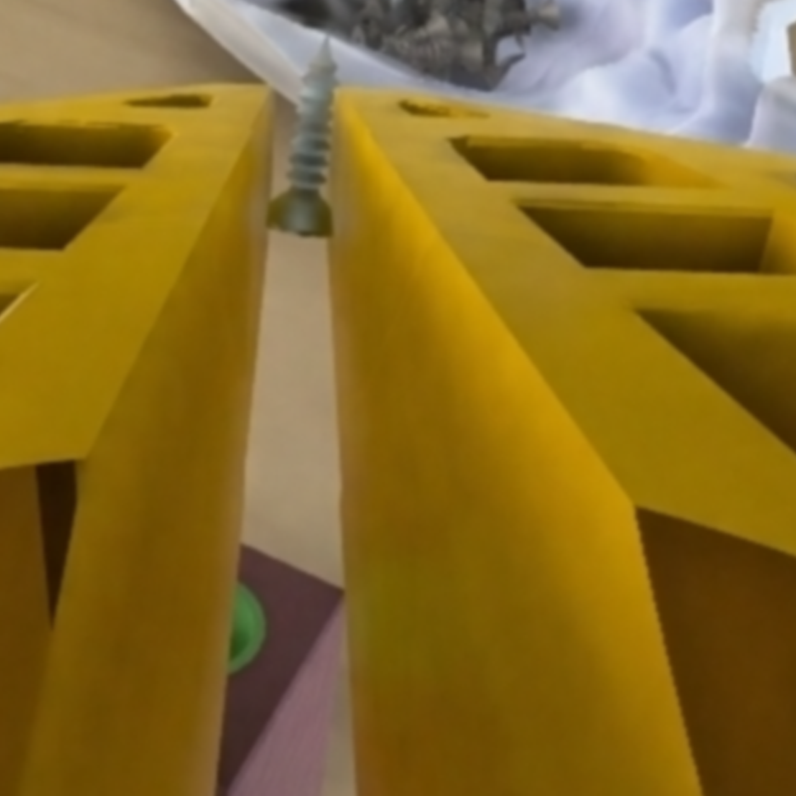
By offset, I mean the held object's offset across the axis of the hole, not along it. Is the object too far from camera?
No
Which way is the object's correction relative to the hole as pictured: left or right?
Left
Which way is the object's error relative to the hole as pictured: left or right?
Right
